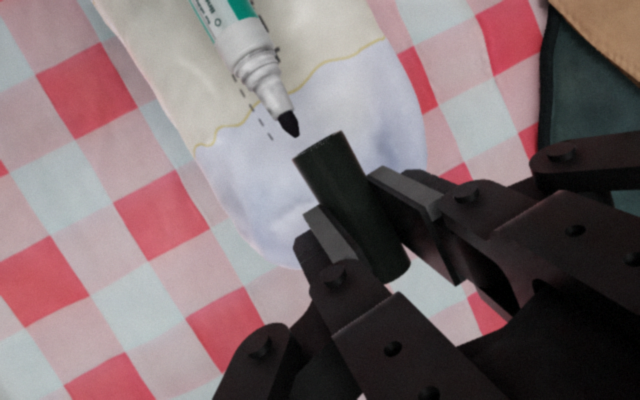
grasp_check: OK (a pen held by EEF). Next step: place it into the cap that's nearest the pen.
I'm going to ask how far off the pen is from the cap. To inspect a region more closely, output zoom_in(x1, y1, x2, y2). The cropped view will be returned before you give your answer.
zoom_in(240, 50, 390, 200)
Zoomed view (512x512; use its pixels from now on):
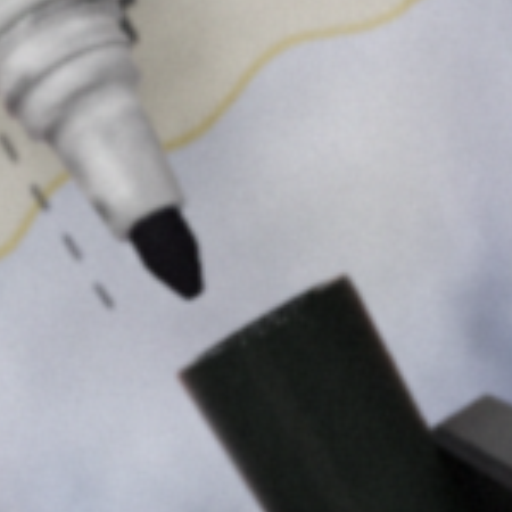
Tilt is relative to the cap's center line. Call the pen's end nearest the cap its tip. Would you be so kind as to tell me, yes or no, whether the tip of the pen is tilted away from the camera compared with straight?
No
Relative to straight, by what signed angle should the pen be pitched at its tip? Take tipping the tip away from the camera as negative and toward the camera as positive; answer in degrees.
-9°
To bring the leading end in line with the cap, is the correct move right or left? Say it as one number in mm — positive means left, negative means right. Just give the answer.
-3.5
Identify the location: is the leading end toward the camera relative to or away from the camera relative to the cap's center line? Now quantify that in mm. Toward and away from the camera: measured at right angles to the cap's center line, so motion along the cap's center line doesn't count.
Hard to tell from this view: somewhere between 16.0 mm toward and 13.0 mm away. I'd look again from closer, or from another side.
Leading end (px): (195, 296)
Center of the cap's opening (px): (259, 322)
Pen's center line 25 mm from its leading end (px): (52, 50)
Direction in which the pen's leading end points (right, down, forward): [0.50, 0.86, -0.01]
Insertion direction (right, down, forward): [0.51, 0.85, 0.15]
